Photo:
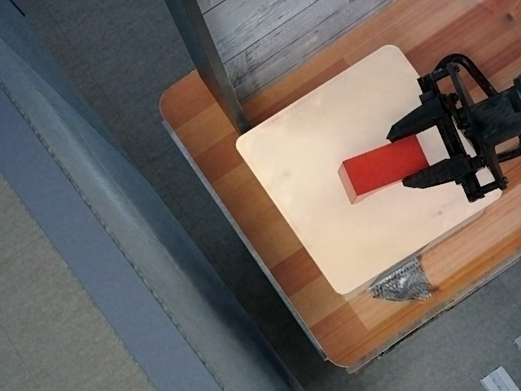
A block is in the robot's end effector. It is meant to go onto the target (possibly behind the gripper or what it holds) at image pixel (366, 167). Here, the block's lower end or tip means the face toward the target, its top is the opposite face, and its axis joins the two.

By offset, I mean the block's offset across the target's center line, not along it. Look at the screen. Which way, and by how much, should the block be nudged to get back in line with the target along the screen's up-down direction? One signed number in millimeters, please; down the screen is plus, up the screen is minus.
-9 mm

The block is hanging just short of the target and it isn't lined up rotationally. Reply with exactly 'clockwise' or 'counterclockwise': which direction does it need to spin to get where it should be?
counterclockwise

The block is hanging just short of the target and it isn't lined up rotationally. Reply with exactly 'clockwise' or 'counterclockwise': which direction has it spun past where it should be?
clockwise

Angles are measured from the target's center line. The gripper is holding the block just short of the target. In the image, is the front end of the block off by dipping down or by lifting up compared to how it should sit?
down

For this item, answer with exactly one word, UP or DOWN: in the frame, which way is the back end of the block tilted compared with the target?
UP

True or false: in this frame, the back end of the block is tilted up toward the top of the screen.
True

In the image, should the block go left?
Yes

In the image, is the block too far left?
No

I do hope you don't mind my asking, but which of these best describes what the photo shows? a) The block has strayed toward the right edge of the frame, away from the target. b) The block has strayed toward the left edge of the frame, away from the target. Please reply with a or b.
a

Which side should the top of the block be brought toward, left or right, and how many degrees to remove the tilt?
Left, 10°

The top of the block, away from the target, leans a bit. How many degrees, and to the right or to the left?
10° to the right
